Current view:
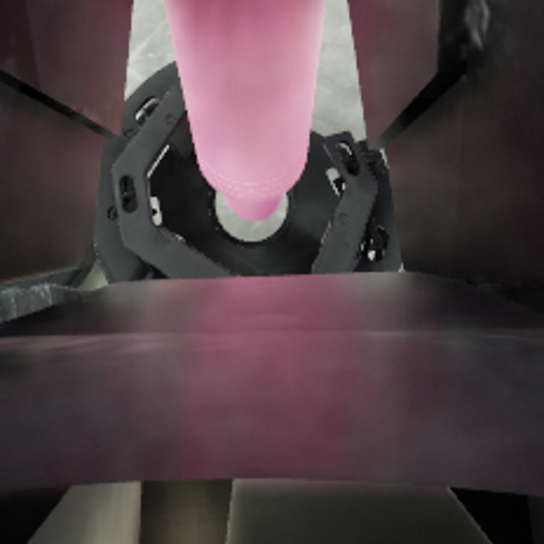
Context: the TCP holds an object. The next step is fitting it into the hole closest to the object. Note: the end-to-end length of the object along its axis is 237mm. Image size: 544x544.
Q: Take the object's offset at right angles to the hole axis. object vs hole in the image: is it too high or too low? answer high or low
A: low
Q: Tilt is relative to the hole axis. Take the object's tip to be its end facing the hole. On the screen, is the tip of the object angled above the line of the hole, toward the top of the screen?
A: No
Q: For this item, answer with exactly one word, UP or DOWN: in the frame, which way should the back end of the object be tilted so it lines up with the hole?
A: DOWN
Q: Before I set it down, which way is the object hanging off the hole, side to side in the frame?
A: Right
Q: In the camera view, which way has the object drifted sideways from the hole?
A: To the right
